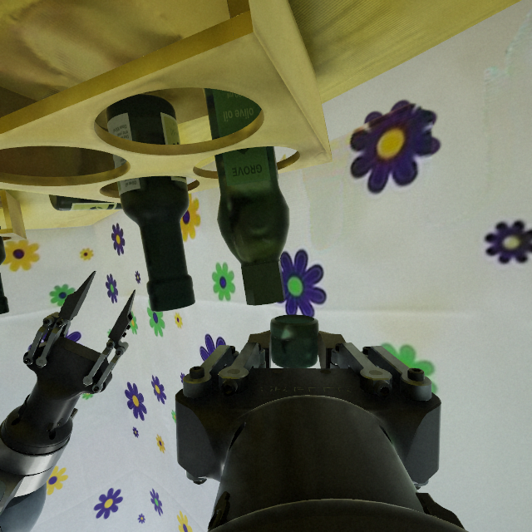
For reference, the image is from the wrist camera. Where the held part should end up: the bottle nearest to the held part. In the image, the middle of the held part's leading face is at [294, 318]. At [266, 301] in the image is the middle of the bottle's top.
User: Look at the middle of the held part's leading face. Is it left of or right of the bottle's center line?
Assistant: right
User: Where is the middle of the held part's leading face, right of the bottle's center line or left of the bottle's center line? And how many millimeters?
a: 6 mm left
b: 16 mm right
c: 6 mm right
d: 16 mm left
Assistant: b
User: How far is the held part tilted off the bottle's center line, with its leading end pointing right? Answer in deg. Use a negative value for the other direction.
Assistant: +8.2
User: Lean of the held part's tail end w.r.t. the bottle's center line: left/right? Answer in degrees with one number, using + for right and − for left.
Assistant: -8.2
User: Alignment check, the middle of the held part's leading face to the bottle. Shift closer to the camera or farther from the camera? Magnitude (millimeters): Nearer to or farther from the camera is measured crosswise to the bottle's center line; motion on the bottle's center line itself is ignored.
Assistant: Unclear from this view: probably between 11 mm closer and 6 mm farther. I'd look again from closer, or from another side.
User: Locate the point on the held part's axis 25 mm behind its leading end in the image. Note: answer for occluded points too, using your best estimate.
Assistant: [294, 356]
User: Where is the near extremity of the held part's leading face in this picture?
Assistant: [296, 324]
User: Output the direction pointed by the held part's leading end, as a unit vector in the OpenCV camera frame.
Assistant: [-0.01, -1.00, -0.07]
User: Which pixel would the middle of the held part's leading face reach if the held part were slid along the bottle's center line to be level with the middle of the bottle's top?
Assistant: [291, 297]
